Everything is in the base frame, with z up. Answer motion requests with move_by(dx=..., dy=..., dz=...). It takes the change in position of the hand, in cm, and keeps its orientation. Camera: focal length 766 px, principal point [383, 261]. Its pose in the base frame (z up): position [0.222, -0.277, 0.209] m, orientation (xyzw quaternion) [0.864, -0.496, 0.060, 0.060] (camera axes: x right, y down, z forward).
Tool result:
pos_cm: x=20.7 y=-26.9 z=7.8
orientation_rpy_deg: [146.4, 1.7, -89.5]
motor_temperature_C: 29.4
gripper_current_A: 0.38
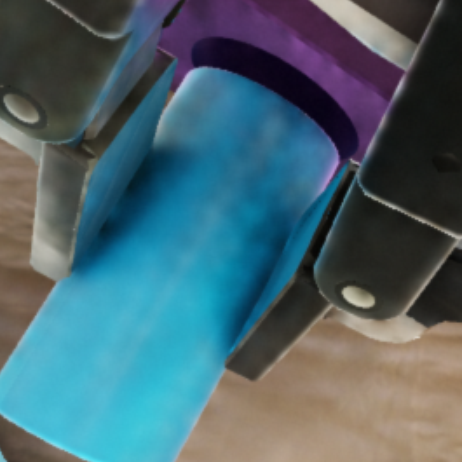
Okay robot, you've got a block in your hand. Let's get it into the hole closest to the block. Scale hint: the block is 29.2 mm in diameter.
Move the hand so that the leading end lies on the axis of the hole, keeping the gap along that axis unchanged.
move_by(dx=0.1, dy=0.0, dz=0.3)
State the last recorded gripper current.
0.38 A
